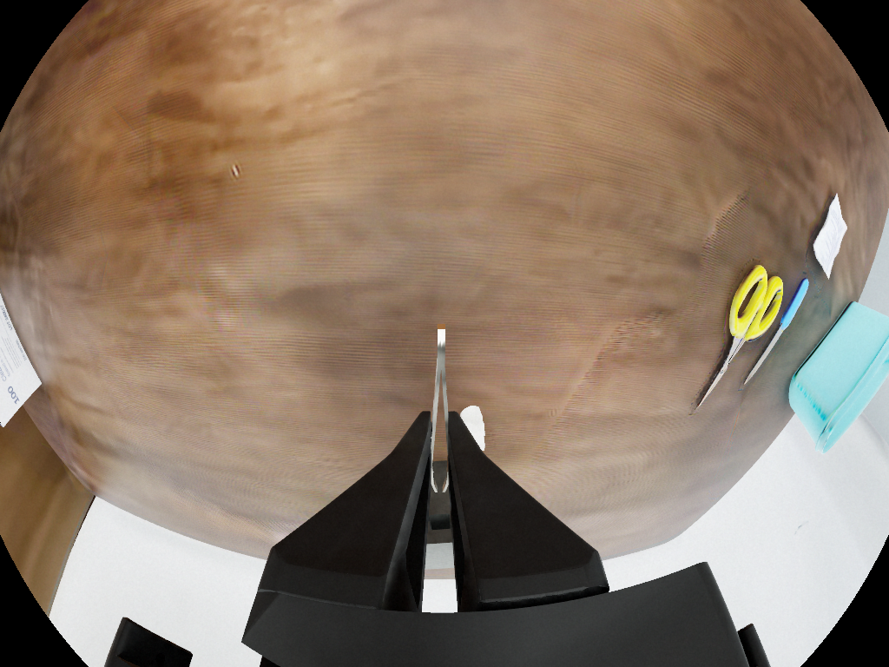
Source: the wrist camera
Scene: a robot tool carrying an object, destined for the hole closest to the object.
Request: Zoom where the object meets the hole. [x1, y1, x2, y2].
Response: [370, 420, 500, 550]
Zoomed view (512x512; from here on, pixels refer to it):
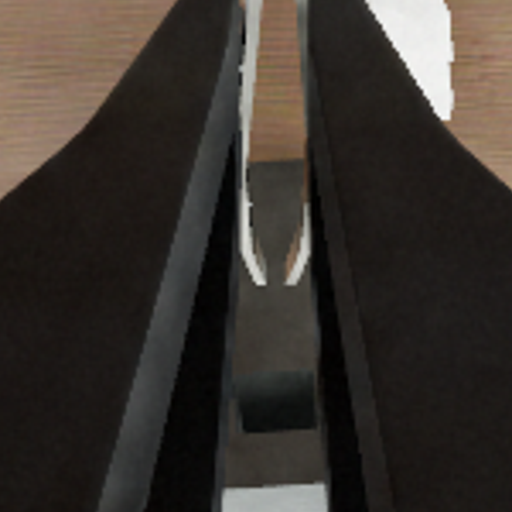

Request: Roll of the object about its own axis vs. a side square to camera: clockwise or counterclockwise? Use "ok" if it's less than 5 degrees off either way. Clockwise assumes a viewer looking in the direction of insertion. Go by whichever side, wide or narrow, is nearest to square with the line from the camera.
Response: ok

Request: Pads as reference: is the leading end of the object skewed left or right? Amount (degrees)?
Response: Left, 1 degree

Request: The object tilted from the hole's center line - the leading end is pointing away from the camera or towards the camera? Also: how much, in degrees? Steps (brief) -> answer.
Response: If it were straight, the object would be seen about 30° from end-on
It's seen about 29° from end-on
Its back end leans 30 - 29 = 1° towards the camera, so its leading end points away from the camera
Answer: Away, 1 degree

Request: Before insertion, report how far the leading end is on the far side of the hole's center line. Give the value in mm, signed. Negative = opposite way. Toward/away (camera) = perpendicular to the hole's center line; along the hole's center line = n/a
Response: -1.8

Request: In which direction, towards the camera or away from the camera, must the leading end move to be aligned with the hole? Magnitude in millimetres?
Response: Away, 1.8 mm
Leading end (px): (275, 274)
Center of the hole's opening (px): (274, 401)
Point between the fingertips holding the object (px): (273, 16)
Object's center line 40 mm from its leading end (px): (276, 46)
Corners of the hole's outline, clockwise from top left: (232, 373), (312, 368), (317, 428), (235, 434)
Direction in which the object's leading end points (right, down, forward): [-0.01, 0.83, 0.56]
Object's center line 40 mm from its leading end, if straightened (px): (250, 39)
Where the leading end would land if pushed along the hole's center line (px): (291, 411)
